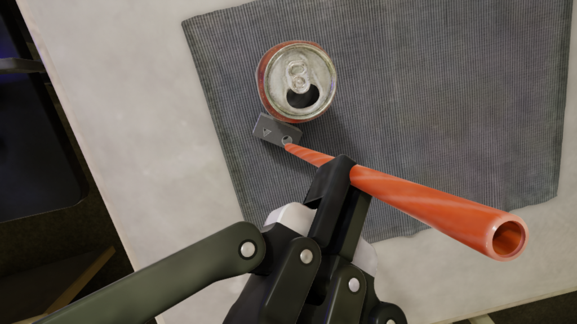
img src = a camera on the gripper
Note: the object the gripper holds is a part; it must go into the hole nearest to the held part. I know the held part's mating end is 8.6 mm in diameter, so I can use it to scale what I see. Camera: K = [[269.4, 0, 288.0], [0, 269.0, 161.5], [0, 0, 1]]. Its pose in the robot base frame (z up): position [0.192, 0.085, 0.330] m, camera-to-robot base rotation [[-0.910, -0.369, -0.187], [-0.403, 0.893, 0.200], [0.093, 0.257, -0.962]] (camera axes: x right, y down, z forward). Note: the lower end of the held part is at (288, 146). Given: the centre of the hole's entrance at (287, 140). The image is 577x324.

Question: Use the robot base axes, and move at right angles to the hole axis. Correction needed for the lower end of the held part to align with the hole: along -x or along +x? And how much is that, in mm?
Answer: +x, 0.2 mm
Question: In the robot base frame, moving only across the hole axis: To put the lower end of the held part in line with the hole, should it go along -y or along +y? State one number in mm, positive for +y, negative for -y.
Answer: -1.8
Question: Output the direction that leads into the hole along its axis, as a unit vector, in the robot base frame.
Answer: [0.00, 0.00, -1.00]
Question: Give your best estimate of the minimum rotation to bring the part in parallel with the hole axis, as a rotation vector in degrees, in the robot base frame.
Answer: [-9, 1, 0]
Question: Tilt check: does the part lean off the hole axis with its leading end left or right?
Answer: left
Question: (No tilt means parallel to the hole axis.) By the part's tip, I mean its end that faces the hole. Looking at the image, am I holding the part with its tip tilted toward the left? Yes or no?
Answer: Yes
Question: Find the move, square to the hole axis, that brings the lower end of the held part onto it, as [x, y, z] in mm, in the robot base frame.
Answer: [0.2, -1.8, 0.0]
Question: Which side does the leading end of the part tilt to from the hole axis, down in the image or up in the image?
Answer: down
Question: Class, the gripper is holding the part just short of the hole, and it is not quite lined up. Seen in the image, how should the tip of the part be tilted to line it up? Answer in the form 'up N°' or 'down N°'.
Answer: up 8°
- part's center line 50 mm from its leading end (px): (298, 151)
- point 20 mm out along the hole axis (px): (288, 144)
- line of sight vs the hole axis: 12°
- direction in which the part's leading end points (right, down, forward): [-0.16, -0.12, 0.98]
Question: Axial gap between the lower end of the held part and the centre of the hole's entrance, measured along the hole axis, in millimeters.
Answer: Hard to tell when looking along the axis: about 0 to 29 mm. A side view would settle it.
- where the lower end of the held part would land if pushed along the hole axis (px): (286, 142)
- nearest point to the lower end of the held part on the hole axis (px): (289, 145)
